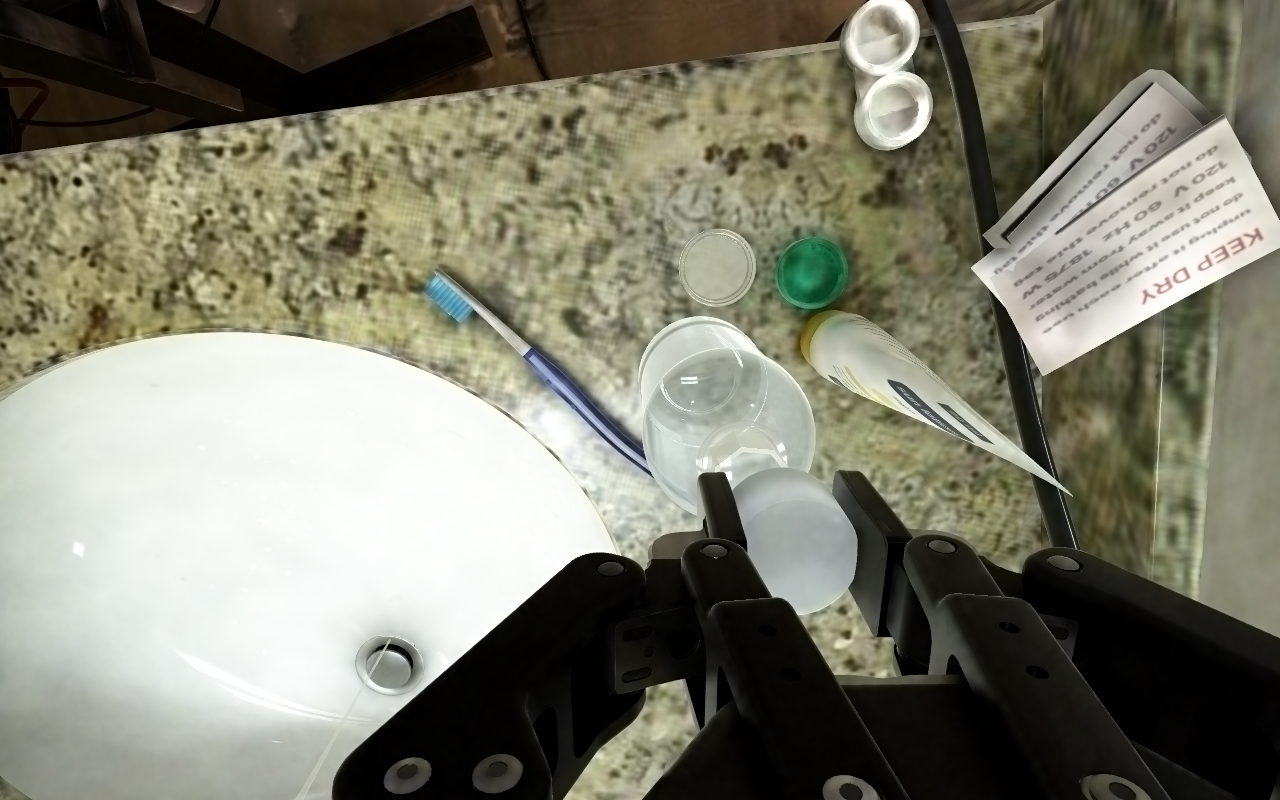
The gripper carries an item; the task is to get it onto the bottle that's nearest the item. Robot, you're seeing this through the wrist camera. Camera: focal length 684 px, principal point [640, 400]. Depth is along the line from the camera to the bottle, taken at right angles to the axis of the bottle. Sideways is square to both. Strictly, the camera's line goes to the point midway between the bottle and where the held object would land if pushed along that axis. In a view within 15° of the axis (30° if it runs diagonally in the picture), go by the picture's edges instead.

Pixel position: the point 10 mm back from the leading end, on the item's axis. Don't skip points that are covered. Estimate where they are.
[787, 542]
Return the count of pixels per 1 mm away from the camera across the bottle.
3.3
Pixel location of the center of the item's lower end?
[778, 523]
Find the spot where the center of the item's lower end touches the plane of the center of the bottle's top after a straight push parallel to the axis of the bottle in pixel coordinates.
[758, 482]
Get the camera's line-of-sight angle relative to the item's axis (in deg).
27
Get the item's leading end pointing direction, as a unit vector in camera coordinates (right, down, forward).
[-0.01, -0.26, 0.97]
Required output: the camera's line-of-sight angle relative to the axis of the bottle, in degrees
23
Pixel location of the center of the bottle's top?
[752, 485]
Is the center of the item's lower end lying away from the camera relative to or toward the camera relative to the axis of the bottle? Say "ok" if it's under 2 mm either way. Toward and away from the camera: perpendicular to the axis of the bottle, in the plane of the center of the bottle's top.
ok
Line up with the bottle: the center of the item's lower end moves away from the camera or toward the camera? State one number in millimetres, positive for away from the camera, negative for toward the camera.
0
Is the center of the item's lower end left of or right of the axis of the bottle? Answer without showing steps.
right
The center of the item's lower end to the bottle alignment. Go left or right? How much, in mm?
2 mm left
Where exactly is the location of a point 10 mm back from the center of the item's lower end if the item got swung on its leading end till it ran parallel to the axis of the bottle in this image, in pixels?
[787, 541]
